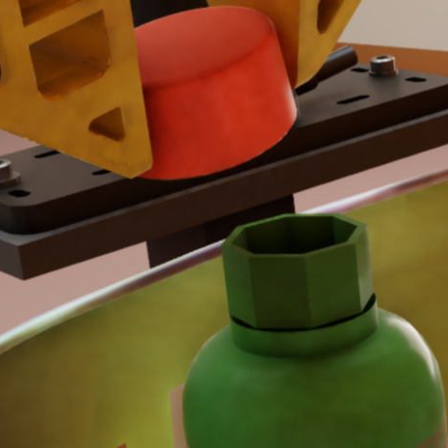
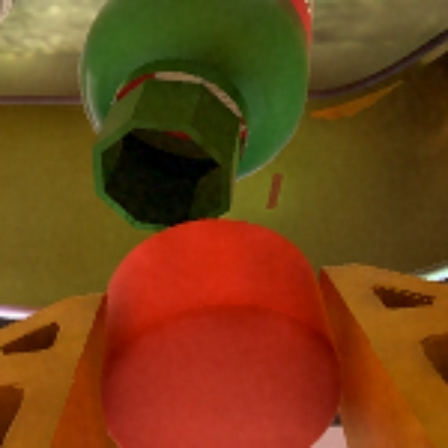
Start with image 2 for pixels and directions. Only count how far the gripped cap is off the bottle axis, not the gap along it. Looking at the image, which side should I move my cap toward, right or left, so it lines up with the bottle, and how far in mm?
Left, 10.9 mm
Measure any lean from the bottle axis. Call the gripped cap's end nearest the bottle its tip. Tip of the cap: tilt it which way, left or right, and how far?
11° to the right
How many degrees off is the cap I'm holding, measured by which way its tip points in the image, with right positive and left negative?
-11°
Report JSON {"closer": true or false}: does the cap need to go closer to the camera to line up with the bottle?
{"closer": true}
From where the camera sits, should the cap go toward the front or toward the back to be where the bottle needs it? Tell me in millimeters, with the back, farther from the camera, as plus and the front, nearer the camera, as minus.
-2.9 mm
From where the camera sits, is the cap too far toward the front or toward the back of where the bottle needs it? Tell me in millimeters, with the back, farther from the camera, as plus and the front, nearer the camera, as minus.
+2.9 mm
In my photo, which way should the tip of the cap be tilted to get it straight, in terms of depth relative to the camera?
Toward the camera
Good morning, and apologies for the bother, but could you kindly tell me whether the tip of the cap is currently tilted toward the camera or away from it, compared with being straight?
Away
